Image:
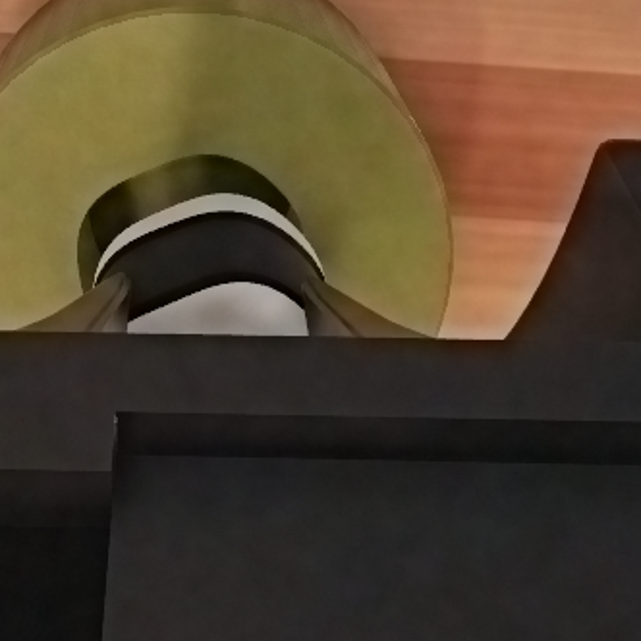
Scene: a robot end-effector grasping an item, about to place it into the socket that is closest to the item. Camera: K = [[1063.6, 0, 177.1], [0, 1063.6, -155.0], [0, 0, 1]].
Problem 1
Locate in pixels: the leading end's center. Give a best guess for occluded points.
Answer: (208, 294)
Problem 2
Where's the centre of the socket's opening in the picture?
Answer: (191, 262)
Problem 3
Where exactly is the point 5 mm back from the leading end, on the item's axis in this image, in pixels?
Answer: (209, 312)
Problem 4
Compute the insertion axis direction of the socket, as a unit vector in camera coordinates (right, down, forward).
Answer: [0.00, -0.14, 0.99]
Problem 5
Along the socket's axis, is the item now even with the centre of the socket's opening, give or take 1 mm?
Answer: No
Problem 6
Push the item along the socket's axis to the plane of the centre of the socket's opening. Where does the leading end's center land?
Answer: (207, 278)
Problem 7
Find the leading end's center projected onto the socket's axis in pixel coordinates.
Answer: (191, 278)
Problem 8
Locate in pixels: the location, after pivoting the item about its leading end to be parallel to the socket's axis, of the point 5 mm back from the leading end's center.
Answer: (209, 313)
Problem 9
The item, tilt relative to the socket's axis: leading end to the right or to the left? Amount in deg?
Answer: 0°
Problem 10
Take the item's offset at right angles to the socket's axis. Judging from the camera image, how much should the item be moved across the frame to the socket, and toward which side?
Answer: 3 mm toward the left
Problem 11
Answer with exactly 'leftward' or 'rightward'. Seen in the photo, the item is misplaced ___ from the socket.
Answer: rightward
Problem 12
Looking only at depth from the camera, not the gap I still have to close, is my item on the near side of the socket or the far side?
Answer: It's on the far side.
